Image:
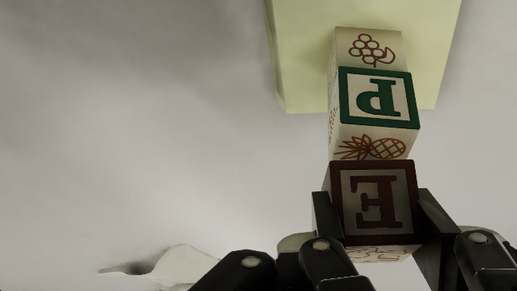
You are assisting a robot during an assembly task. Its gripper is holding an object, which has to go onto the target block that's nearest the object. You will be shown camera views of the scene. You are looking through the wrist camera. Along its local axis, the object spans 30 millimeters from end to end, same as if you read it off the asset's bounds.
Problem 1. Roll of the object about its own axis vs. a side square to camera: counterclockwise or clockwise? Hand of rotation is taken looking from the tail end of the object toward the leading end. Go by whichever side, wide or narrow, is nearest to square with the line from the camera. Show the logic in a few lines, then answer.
Across its leading end, its midline runs from (324, 175) to (403, 174)
Square to the camera, that would run from (324, 178) to (404, 171)
So it's rolled about 12° clockwise
So: Clockwise
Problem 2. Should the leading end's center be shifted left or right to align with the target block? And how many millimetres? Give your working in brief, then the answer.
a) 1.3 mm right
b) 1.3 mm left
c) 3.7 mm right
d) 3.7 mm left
Leading end at (364, 174), target block at (372, 150)
Gap along the axis ≈ 10.9 mm
Pushed straight on, it lands at (362, 151)
Its miss has a component of 9.7 px left
Scale that way ≈ 2.64 px/mm
Offset = 9.7 / 2.64 = 3.7 mm
So: c
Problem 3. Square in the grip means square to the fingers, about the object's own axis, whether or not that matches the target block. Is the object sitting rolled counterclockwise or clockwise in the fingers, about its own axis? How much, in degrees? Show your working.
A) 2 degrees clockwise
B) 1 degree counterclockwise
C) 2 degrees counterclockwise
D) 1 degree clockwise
Across its leading end, its midline runs from (324, 175) to (403, 174)
Square in the fingers, that would run from (324, 176) to (403, 173)
So it's rolled about 2° clockwise
So: A
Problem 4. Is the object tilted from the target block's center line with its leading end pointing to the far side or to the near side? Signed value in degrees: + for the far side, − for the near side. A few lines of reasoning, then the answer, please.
Leading end at (364, 174)
20 mm back along its center line: (369, 227)
If it were straight, that would be at (367, 222)
The difference has a component of 6.9 px to the far side
At about 1.4 px/mm, that's 6.9 / 1.4 = 4.9 mm
Its tail end leans asin(4.9 / 20) = 14° that way, so its leading end points to the near side
So: -14
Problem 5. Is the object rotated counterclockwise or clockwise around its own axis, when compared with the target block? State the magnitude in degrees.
2 degrees counterclockwise
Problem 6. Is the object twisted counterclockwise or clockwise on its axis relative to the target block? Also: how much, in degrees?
2 degrees counterclockwise
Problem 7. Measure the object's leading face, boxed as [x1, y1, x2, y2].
[320, 158, 414, 188]
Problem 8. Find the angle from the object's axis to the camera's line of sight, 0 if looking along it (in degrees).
70
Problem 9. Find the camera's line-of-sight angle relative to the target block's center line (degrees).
53
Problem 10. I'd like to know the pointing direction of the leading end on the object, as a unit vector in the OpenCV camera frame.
[-0.04, -0.91, 0.41]
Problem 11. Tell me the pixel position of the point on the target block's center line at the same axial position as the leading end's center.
(374, 173)
